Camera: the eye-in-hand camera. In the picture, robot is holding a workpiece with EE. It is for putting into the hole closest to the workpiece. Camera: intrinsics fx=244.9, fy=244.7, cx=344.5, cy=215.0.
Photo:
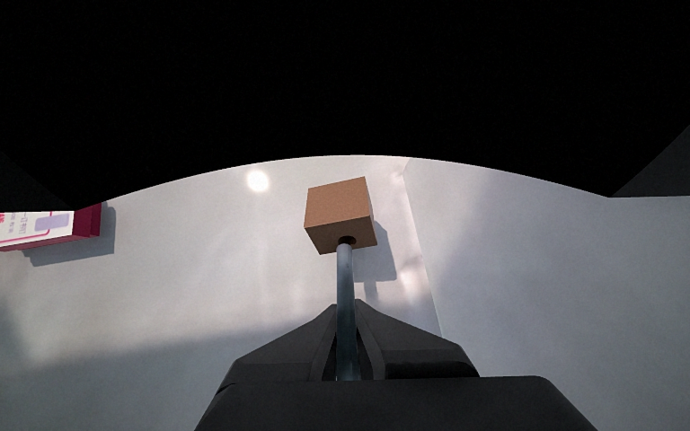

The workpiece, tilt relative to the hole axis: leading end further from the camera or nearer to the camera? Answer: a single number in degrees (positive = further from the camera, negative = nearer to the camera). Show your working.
If it were straight, the workpiece would be seen about 54° from end-on
It's seen about 53° from end-on
Its back end leans 54 - 53 = 1° nearer to the camera, so its leading end points further from the camera
Final answer: 1

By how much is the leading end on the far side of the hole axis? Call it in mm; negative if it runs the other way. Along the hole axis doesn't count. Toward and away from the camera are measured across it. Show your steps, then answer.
Leading end at (344, 247), hole at (347, 241)
Gap along the axis ≈ 1.2 mm
Pushed straight in, it lands at (344, 246)
Its miss has a component of 4.8 px further from the camera
Scale that way ≈ 0.93 px/mm
Offset = 4.8 / 0.93 = 5.2 mm
Final answer: 5.2

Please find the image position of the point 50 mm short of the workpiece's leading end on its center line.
(346, 326)

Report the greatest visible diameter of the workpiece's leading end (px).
16 px

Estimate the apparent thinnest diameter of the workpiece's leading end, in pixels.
10 px

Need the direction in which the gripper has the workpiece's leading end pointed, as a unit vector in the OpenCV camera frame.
[-0.02, -0.71, 0.71]

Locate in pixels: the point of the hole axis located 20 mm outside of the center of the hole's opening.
(348, 268)
